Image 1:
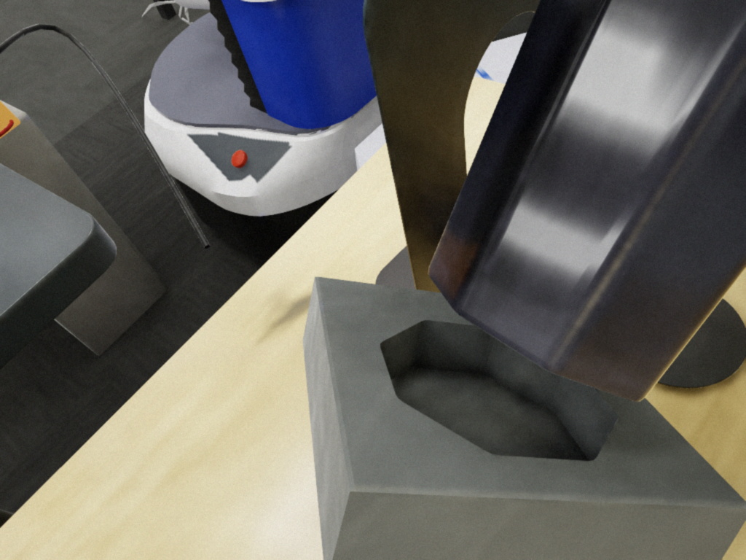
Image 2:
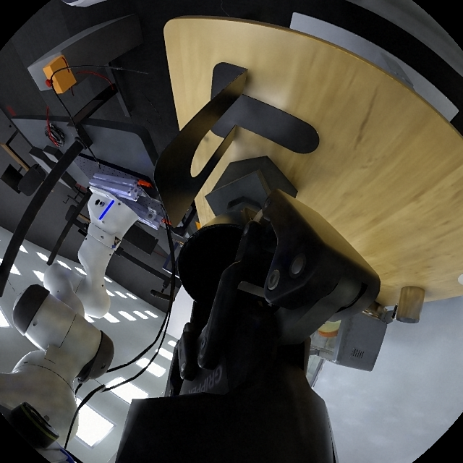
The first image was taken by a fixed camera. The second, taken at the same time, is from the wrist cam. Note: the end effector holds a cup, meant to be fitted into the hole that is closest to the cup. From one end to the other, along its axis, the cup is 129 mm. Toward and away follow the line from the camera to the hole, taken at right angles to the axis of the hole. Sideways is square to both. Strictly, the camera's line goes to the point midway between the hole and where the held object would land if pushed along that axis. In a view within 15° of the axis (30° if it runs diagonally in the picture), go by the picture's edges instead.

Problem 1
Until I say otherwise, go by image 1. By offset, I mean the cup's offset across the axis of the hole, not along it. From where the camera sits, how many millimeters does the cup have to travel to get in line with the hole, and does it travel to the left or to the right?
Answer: 4.5 mm, to the left

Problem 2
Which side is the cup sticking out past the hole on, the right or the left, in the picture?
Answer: right

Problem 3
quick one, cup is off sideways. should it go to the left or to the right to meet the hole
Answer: to the left

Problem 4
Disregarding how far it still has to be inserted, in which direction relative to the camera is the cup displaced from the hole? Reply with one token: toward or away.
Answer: toward

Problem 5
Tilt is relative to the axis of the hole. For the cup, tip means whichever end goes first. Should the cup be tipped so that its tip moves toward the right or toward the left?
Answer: Its tip should move toward the right.

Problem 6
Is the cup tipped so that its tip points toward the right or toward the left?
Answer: Its tip points toward the left.

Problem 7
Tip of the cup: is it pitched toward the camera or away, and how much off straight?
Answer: Toward, 9°

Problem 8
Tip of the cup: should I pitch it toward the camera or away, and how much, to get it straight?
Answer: Away, 9°

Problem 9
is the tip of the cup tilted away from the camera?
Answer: no
